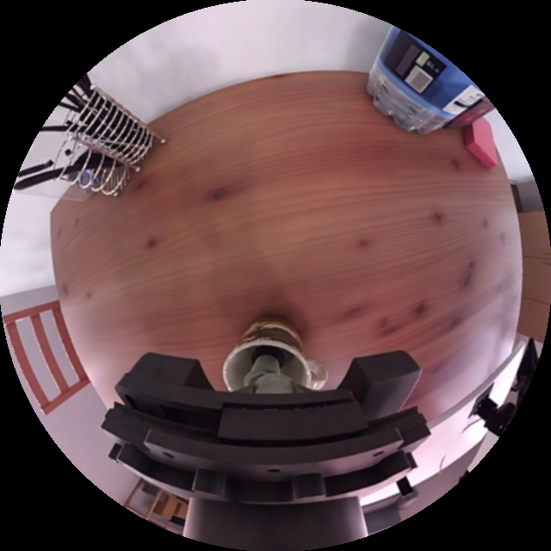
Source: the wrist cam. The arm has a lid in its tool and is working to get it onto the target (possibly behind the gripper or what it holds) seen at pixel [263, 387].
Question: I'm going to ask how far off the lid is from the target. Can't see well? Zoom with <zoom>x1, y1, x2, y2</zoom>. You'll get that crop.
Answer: <zoom>220, 340, 330, 450</zoom>
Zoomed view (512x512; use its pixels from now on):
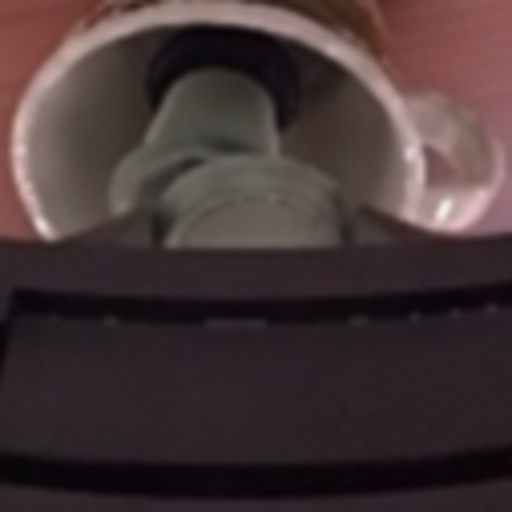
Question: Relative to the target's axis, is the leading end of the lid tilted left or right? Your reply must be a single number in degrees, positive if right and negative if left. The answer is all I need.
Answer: -3
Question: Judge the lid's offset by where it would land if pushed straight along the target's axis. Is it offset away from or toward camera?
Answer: Toward
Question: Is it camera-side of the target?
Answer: Yes.
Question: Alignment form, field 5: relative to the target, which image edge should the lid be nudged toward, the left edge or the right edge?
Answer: Left edge
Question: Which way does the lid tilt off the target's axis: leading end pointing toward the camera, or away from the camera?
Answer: away
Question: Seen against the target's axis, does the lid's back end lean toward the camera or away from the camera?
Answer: toward
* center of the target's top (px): [200, 221]
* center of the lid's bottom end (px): [254, 240]
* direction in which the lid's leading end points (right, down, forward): [-0.02, 0.05, 1.00]
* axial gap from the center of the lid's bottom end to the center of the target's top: 7.9 mm
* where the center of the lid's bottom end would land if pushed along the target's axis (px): [256, 212]
